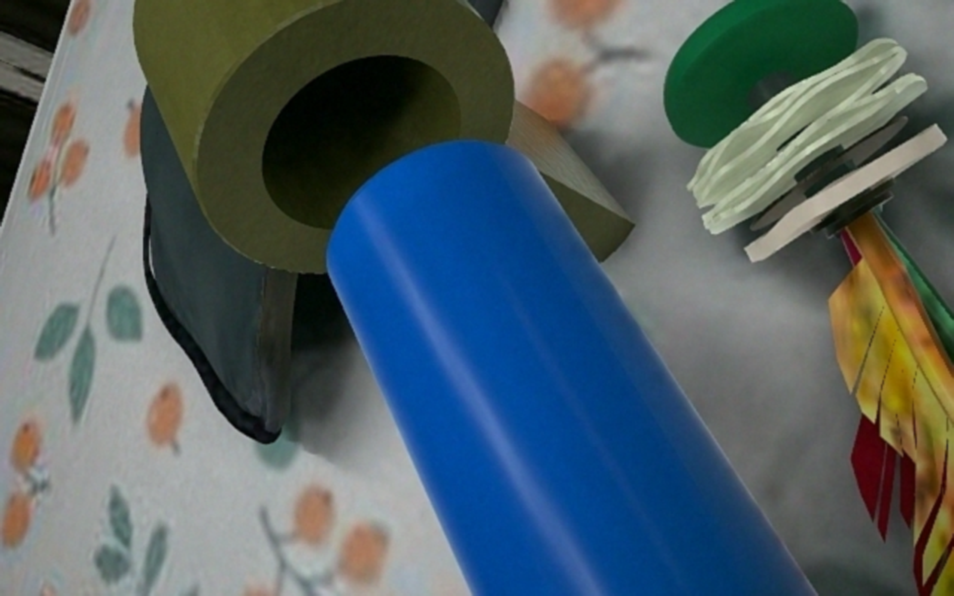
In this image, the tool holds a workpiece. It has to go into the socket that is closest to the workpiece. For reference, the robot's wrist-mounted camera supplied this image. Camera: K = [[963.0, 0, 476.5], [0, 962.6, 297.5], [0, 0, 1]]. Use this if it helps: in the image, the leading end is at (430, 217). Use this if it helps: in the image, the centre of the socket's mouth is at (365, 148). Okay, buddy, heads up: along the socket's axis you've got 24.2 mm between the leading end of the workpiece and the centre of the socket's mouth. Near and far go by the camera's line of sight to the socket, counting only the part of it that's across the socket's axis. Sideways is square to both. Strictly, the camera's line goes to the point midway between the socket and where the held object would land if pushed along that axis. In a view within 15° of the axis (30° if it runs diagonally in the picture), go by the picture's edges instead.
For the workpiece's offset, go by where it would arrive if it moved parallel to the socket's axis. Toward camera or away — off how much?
3.3 mm toward the camera.
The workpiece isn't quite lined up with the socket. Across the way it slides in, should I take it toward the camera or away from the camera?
away
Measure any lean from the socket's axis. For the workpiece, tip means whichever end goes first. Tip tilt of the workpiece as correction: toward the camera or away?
As correction, the tip should be tilted 5° away from the camera.
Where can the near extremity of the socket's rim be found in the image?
(317, 75)
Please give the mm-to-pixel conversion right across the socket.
5.9
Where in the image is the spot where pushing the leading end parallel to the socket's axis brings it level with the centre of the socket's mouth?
(371, 126)
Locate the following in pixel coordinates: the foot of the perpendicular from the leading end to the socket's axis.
(422, 239)
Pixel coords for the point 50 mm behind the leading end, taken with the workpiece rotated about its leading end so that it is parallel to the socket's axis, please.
(597, 477)
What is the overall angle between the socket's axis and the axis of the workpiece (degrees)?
6 deg
